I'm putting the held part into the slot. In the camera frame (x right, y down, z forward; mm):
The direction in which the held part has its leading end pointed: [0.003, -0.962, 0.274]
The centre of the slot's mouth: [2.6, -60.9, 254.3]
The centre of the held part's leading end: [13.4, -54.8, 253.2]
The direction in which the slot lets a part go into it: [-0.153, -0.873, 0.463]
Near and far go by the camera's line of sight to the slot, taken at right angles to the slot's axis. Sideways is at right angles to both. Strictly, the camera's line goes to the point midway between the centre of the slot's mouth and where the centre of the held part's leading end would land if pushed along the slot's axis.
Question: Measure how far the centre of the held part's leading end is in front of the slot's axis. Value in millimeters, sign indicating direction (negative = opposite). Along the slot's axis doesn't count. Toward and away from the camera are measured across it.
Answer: -3.5
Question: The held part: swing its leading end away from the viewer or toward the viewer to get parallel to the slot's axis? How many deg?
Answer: Away, 11°
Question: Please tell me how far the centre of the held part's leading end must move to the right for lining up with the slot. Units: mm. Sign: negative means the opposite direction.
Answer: -9.2
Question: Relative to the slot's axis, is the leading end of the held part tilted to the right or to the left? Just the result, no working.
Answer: Right
